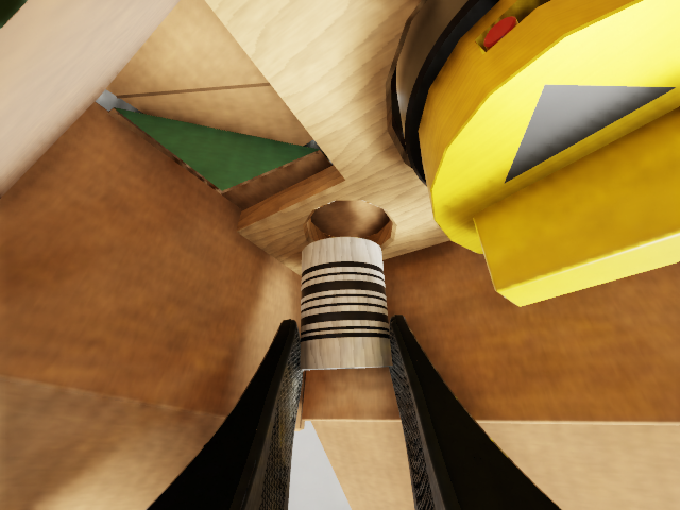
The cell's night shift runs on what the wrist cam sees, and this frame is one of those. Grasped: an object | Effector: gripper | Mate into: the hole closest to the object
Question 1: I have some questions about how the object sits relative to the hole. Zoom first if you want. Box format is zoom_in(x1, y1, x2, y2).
zoom_in(230, 150, 480, 400)
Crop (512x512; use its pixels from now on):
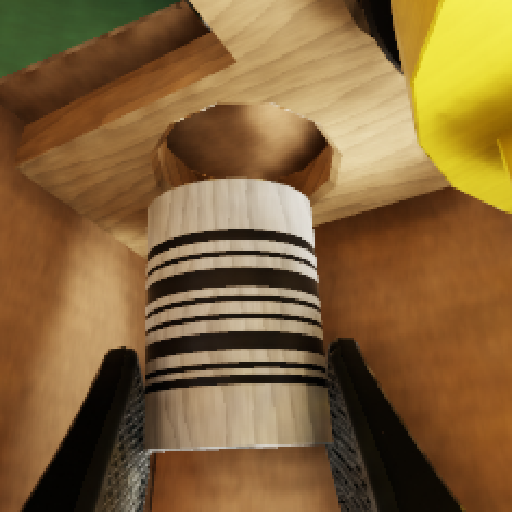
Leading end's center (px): (229, 212)
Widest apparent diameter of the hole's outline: 182 px
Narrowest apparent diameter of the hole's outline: 116 px
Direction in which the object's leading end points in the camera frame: [-0.04, -0.93, 0.37]

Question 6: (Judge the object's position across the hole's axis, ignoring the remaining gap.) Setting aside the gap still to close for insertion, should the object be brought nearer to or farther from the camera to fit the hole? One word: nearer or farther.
nearer

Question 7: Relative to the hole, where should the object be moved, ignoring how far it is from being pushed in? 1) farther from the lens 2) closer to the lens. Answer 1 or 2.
2
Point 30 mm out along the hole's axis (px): (243, 298)
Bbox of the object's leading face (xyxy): [147, 177, 310, 239]

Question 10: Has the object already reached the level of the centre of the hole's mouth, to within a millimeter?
No
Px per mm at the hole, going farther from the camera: 3.0
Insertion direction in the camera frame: [0.03, -0.83, 0.56]
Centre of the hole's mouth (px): (245, 170)
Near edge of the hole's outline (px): (248, 103)
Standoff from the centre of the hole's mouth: 8.3 mm
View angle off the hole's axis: 51°

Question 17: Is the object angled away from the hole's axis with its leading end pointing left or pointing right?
Left

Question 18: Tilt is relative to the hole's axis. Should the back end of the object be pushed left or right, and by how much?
Left, 4°
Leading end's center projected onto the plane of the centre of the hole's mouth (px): (230, 180)

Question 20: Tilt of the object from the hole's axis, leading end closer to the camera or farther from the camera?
Closer

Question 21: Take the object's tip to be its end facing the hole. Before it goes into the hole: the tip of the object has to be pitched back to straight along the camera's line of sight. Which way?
Away from the lens
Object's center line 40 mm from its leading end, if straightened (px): (221, 404)
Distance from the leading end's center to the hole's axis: 4.9 mm
